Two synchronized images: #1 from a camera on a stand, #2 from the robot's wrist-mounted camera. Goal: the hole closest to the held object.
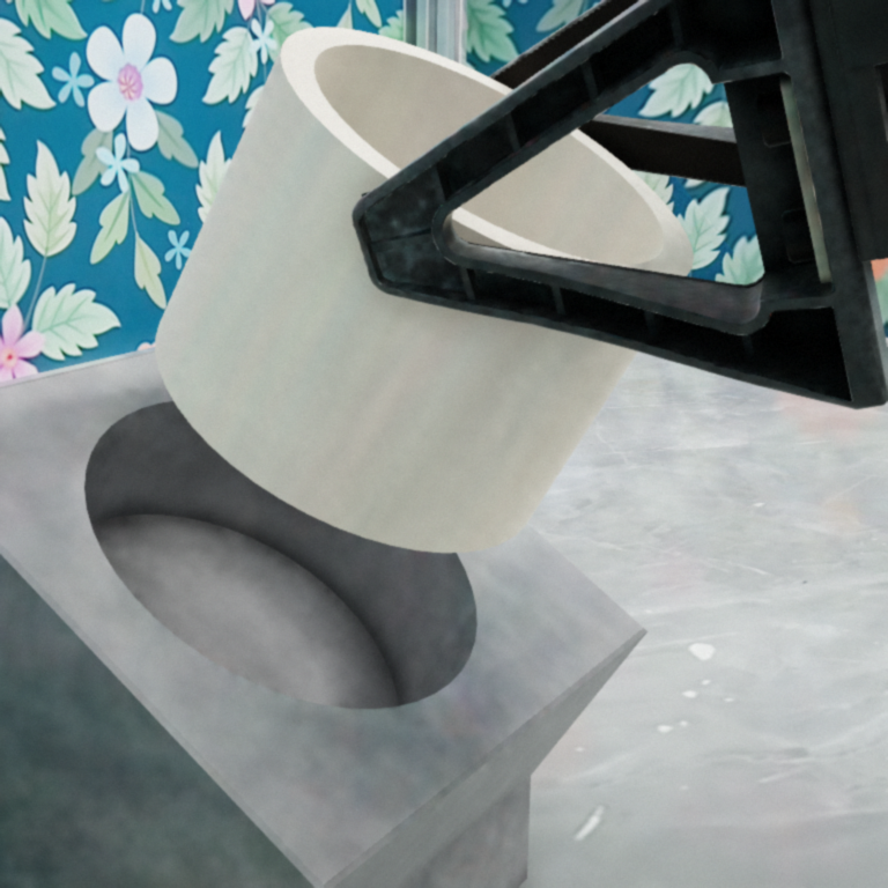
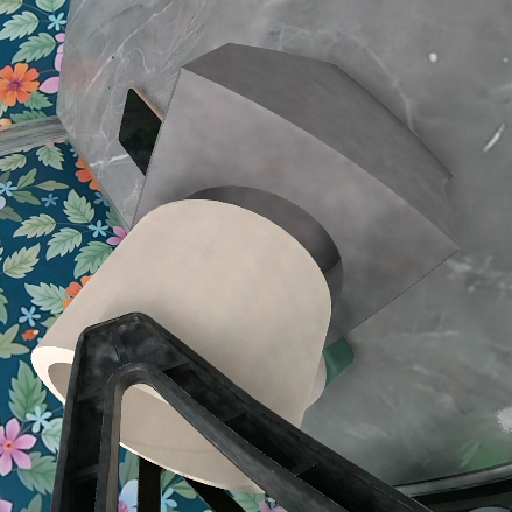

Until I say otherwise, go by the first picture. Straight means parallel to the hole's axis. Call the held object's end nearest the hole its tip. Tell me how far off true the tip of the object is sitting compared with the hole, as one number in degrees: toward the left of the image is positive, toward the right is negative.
-2°
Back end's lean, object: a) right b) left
b
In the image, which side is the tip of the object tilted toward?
Right
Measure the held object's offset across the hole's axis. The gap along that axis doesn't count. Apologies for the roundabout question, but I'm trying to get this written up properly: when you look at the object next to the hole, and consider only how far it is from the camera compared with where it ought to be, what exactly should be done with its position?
Move it closer to the camera
